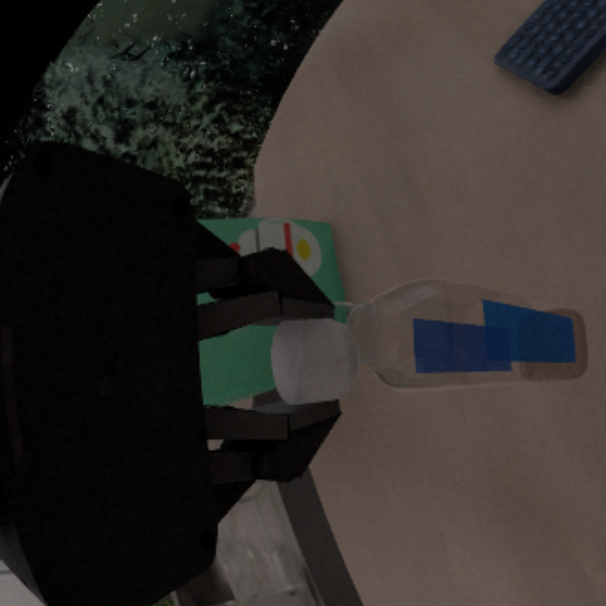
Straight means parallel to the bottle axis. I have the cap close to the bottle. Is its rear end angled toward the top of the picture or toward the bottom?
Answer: Bottom

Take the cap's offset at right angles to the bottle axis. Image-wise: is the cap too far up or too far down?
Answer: Too far down

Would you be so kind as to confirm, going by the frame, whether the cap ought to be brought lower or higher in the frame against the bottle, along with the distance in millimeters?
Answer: Higher, 11.2 mm

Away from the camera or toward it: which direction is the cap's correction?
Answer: Away from the camera.

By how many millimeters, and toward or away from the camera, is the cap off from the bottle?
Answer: 19.5 mm toward the camera.

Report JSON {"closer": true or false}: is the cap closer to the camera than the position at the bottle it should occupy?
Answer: {"closer": true}
